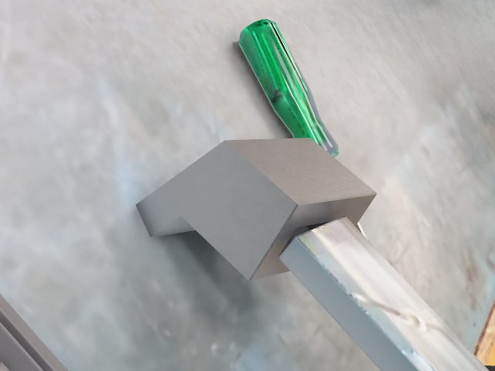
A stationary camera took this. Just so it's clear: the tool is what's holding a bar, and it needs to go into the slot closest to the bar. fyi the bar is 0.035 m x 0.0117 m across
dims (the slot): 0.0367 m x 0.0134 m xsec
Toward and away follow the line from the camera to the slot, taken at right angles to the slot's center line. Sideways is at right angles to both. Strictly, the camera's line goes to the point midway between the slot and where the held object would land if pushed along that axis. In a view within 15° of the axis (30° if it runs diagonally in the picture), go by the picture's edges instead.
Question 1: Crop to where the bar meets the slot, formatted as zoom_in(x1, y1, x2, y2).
zoom_in(215, 91, 495, 371)
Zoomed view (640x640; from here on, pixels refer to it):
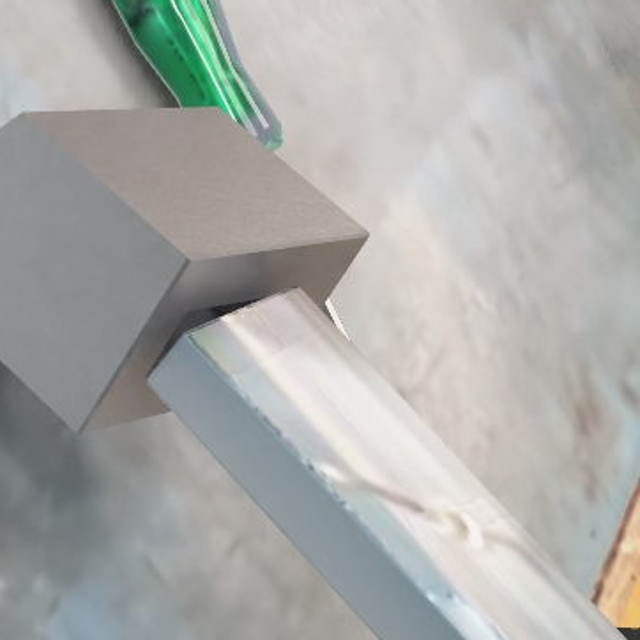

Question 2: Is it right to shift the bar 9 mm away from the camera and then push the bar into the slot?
No. Tilt the bar's rear end 6° up in the image and 6° towards the camera, pivoting on its leading end. Roll it 6° clockwise, as seen from its rear end. Then make that move, and guide it straight in.

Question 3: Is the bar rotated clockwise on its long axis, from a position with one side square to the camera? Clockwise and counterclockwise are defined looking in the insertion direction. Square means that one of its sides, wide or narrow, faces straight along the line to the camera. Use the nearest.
No
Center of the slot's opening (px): x=226, y=333
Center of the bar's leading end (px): x=220, y=328
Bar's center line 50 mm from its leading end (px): x=442, y=571
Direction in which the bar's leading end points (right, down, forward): [-0.63, -0.70, 0.32]
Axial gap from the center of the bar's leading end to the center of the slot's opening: 2 mm
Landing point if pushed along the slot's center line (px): x=211, y=319
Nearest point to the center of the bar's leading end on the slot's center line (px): x=235, y=341
